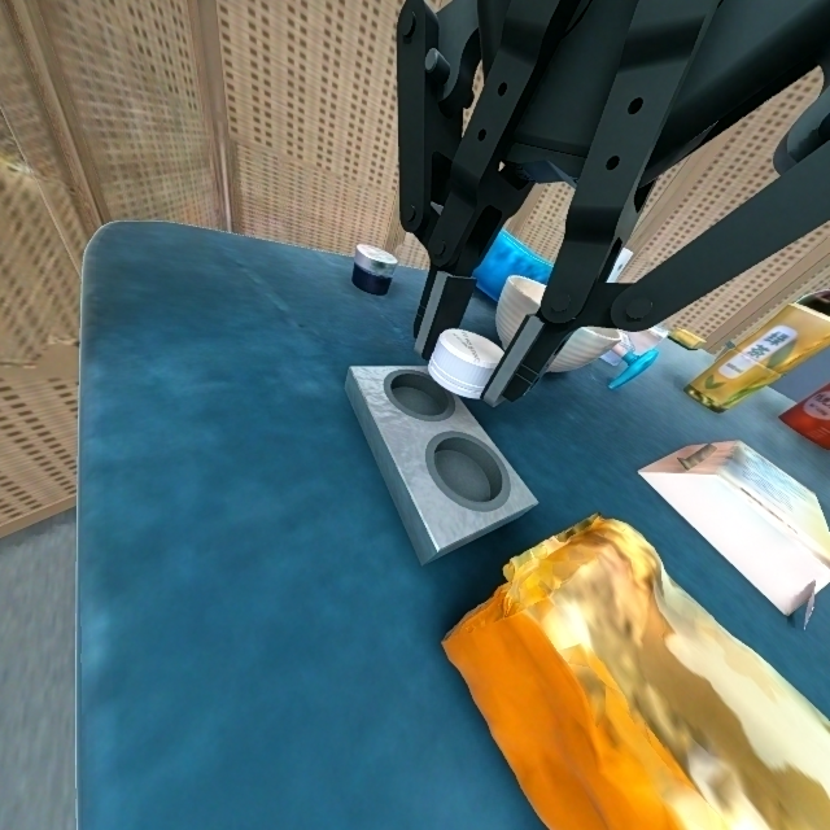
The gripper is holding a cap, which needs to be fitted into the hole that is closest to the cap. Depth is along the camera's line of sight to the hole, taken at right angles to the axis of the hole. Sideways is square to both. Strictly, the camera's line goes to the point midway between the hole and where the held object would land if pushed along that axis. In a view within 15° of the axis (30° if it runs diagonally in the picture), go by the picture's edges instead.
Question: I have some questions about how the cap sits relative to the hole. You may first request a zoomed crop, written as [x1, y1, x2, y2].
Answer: [340, 300, 510, 470]
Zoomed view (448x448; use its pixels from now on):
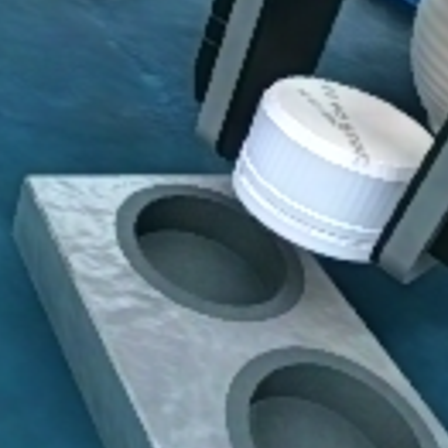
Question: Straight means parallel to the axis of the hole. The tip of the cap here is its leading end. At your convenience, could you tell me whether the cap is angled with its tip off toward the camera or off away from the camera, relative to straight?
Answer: Toward
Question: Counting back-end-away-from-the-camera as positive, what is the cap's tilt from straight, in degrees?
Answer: 3 degrees
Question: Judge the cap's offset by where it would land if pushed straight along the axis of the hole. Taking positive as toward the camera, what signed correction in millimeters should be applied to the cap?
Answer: -4.6 mm
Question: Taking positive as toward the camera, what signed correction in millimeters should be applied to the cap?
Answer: -4.6 mm
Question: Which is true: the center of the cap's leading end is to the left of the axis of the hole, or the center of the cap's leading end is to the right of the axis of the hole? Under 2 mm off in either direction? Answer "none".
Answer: right
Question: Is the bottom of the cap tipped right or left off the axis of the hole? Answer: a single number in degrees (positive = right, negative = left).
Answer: 4
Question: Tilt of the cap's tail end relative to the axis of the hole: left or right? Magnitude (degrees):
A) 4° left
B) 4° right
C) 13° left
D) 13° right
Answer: A
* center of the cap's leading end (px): (318,205)
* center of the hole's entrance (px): (212,247)
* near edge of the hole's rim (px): (185,291)
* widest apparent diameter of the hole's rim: 163 px
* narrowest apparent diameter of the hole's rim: 96 px
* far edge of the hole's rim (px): (235,209)
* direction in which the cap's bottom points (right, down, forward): [-0.29, 0.74, 0.60]
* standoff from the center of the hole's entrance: 22.4 mm
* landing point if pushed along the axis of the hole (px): (268,291)
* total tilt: 5°
